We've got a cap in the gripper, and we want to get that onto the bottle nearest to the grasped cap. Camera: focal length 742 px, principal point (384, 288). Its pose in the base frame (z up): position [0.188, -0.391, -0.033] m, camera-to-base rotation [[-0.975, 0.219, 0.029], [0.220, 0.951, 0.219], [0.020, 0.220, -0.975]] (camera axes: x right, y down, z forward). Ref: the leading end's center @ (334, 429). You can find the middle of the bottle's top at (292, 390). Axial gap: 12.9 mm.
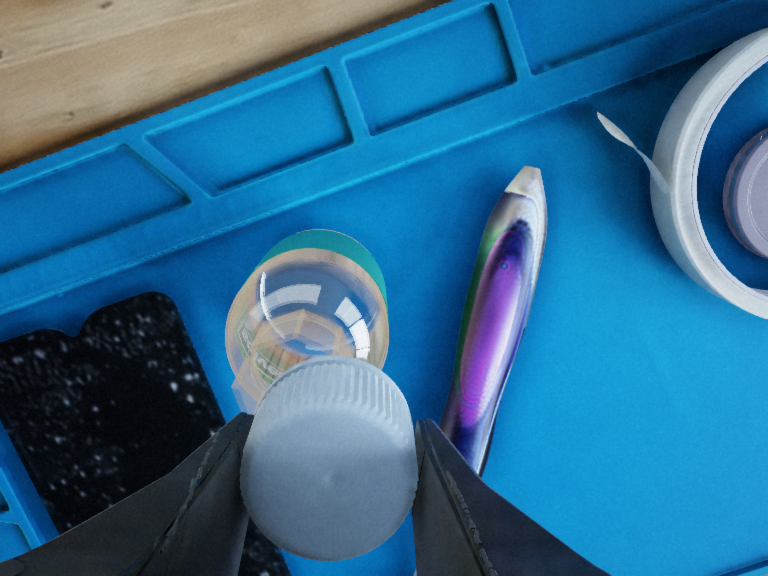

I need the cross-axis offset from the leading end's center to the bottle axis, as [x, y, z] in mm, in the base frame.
[8.6, -5.7, 0.0]
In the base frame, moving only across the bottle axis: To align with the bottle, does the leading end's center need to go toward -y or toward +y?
-y
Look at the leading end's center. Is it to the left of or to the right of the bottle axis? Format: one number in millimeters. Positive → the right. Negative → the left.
10.1
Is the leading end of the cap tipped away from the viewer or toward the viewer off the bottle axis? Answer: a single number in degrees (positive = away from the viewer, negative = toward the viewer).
0
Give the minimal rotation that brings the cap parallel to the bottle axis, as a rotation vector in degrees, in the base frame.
[0, 0, 0]
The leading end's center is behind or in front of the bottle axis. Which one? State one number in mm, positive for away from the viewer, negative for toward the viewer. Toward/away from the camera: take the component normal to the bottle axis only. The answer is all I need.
1.6
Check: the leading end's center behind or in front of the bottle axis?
Behind
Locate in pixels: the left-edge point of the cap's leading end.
(256, 415)
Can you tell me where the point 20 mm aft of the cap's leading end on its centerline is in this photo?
(329, 475)
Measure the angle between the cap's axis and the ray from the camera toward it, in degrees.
24°
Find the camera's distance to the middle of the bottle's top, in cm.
16.5 cm
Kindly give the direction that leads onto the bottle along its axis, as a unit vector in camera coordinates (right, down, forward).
[-0.02, -0.22, 0.98]
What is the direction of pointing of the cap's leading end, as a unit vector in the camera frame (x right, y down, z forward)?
[-0.02, -0.22, 0.98]
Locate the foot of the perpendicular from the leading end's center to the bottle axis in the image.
(286, 413)
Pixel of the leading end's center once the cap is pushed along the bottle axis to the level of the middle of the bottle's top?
(336, 406)
